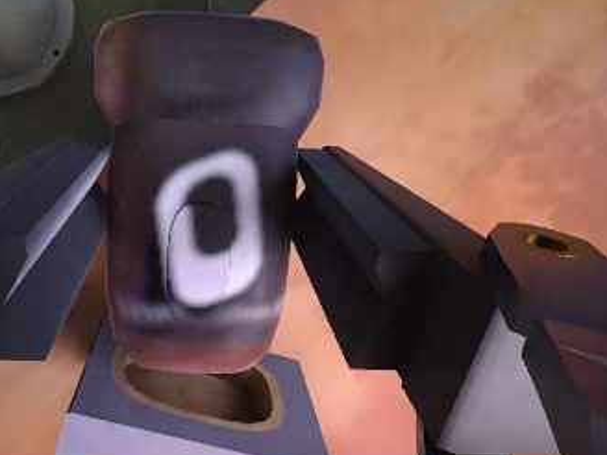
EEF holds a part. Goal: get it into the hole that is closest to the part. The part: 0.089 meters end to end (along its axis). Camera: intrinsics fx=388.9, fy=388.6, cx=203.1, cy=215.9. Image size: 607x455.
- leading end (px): [191, 359]
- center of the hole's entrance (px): [200, 376]
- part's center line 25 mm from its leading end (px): [196, 276]
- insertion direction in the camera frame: [-0.33, 0.87, 0.36]
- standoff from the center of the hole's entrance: 5.1 mm
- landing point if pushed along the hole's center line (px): [186, 372]

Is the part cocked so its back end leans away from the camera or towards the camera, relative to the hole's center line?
away

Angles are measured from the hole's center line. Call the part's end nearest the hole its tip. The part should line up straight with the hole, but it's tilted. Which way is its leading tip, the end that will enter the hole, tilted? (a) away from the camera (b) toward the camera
b

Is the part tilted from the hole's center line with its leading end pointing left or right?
right

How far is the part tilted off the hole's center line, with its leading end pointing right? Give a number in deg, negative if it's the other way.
18
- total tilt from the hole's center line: 19°
